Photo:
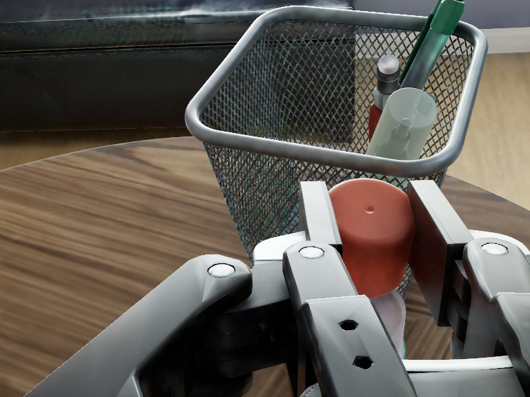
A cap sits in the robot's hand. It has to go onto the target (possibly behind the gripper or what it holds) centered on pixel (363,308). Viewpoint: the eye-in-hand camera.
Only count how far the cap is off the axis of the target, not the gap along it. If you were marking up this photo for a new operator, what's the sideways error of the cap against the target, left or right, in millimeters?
Left, 1 mm
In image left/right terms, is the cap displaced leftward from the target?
Yes
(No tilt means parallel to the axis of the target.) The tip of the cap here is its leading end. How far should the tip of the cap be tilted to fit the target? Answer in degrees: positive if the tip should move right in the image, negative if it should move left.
+6°
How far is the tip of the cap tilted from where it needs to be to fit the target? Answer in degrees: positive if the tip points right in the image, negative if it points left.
-6°
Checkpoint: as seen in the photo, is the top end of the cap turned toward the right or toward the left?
right
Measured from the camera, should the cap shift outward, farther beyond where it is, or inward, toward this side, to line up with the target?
Inward
